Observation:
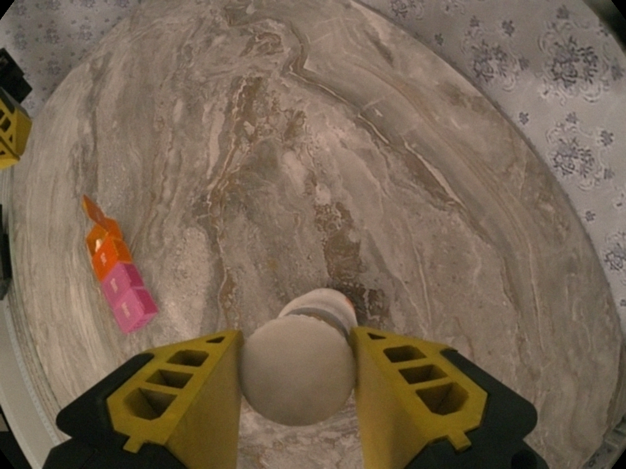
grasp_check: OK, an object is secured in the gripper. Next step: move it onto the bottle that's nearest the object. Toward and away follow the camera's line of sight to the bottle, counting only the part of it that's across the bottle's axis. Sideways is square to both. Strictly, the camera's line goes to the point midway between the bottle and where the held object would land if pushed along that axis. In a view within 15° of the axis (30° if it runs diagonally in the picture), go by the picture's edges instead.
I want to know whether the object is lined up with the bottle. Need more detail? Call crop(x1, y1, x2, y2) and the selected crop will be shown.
crop(200, 260, 380, 440)
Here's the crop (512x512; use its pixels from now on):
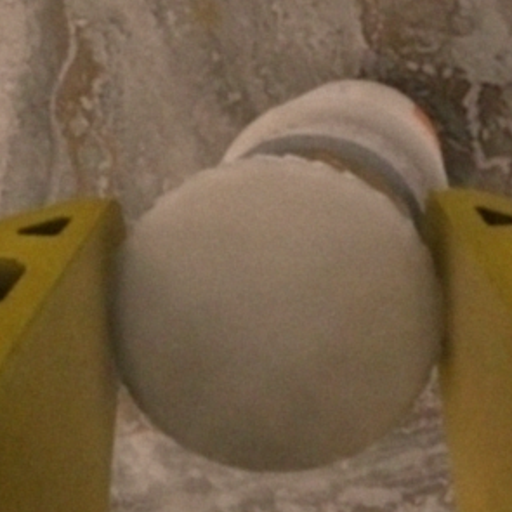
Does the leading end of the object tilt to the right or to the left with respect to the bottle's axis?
left
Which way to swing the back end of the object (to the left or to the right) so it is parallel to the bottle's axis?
left
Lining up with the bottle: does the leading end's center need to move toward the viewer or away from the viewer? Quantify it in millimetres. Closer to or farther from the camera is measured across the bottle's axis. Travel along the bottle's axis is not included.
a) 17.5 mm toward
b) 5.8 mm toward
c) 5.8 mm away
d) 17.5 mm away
b
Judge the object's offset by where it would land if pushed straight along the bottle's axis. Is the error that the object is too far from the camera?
Yes
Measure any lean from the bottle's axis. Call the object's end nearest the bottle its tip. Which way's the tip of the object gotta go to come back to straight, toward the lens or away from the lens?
Toward
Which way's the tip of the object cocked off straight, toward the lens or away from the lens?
Away
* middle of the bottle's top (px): [312, 246]
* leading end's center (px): [275, 300]
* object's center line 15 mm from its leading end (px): [274, 324]
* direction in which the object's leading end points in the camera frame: [-0.05, 0.30, 0.95]
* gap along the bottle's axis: 12.1 mm
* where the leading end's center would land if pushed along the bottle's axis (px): [289, 274]
